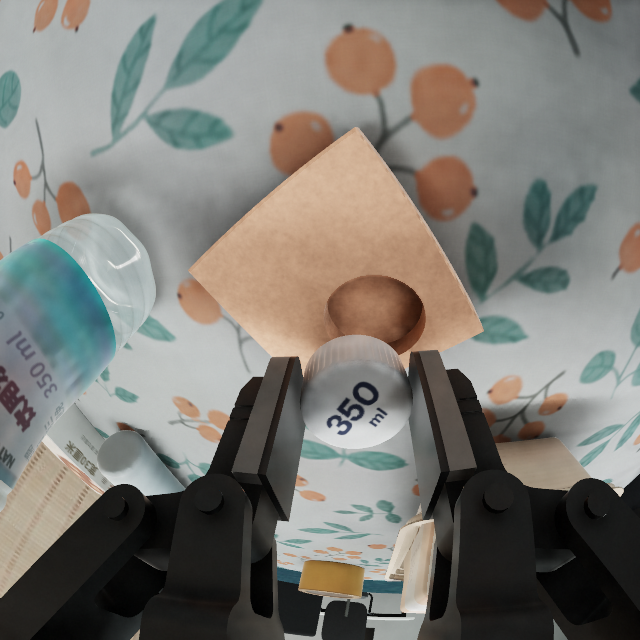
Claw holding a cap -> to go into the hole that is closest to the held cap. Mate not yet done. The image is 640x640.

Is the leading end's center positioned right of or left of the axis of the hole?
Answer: left
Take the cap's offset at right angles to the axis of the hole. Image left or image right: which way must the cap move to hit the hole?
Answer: Image right
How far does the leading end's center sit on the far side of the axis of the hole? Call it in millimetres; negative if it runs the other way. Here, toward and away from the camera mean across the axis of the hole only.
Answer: 10
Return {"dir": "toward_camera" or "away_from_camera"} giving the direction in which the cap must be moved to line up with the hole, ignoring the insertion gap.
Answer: {"dir": "toward_camera"}
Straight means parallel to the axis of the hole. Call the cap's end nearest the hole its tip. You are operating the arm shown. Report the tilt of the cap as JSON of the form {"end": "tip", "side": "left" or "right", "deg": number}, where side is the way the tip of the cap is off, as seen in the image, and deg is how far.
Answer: {"end": "tip", "side": "left", "deg": 7}
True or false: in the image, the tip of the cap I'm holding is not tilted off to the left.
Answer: False
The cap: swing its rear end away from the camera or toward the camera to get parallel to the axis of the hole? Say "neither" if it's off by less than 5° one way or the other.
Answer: away
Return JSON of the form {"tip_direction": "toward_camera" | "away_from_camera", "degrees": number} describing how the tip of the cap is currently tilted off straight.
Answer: {"tip_direction": "away_from_camera", "degrees": 13}
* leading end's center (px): [354, 380]
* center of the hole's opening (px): [374, 321]
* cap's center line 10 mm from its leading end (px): [356, 400]
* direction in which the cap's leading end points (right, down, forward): [0.04, -0.38, 0.93]
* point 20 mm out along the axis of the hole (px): [372, 365]
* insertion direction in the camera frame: [0.16, -0.57, 0.81]
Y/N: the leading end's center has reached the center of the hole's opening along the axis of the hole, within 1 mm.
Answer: no
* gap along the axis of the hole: 16 mm
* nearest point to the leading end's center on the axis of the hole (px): [373, 355]
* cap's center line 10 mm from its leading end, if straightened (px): [351, 406]
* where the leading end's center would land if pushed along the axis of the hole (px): [358, 345]
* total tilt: 15°
